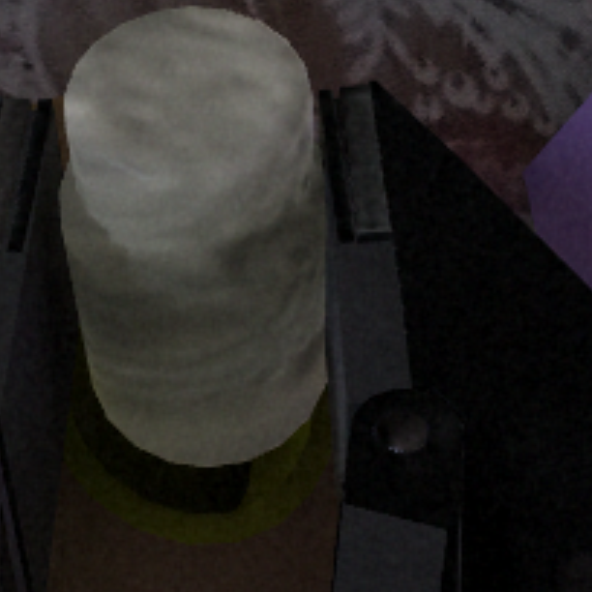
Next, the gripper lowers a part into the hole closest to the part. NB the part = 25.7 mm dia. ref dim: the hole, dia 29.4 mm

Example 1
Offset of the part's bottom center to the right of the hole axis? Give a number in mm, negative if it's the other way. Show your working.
Bottom at (211, 362), hole at (191, 377)
Gap along the axis ≈ 5.2 mm
Pushed straight in, it lands at (194, 380)
Its miss has a component of 3.0 px to the right
Scale that way ≈ 8.53 px/mm
Offset = 3.0 / 8.53 = 0.4 mm
Answer: 0.4
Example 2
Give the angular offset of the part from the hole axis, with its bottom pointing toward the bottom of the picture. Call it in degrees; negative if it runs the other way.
8
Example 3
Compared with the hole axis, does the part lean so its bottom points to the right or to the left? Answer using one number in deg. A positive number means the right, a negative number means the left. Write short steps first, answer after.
Bottom at (211, 362)
30 mm back along its center line: (195, 185)
If it were straight, that would be at (326, 237)
The difference has a component of 120.9 px to the left
At about 10.09 px/mm, that's 120.9 / 10.09 = 12.0 mm
Its tail end leans asin(12.0 / 30) = 24° that way, so its bottom points to the right
Answer: 24
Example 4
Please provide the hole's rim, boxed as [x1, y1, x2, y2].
[63, 256, 311, 513]
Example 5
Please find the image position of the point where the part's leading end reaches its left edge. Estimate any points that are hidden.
(92, 370)
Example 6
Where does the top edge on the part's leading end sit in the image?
(213, 264)
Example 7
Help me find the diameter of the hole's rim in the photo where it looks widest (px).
272 px
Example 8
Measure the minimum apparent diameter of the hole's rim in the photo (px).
236 px
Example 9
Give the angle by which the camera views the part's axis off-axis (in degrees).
32°
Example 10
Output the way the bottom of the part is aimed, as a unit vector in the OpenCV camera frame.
[0.03, 0.74, 0.67]
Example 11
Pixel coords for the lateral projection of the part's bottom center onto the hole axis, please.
(208, 359)
